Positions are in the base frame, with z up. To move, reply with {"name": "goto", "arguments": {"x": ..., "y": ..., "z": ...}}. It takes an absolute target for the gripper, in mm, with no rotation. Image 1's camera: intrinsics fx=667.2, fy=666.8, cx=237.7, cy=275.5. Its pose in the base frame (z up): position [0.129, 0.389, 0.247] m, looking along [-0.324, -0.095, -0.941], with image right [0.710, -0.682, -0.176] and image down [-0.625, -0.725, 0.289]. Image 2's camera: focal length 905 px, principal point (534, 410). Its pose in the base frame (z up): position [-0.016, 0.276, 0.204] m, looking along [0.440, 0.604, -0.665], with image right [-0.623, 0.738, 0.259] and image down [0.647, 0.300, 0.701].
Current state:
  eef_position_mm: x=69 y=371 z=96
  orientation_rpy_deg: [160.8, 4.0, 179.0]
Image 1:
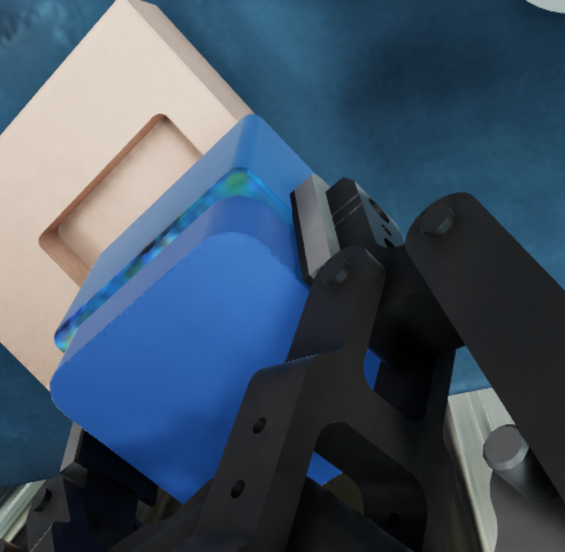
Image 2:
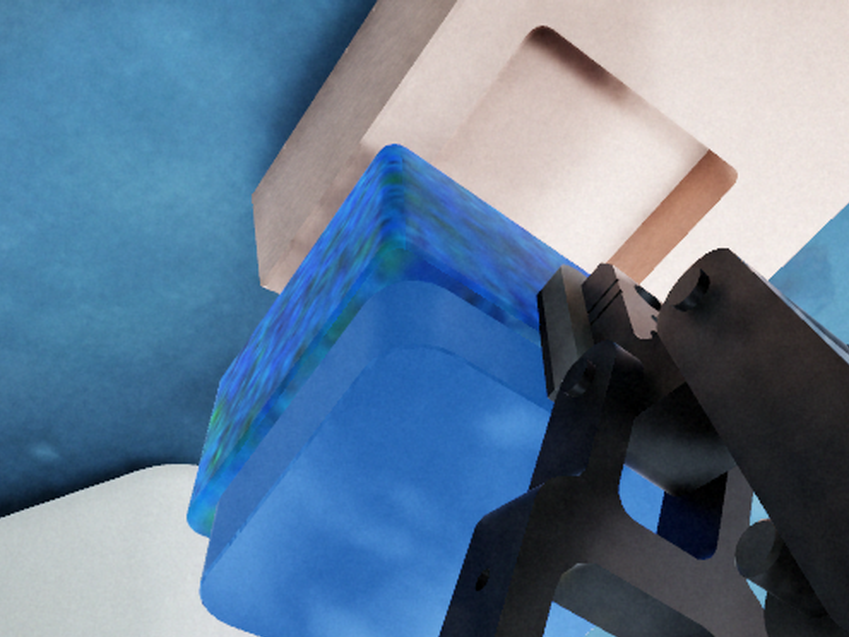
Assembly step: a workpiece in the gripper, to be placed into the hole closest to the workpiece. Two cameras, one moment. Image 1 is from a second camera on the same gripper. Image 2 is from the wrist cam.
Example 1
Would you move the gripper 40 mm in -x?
{"name": "goto", "arguments": {"x": 29, "y": 371, "z": 96}}
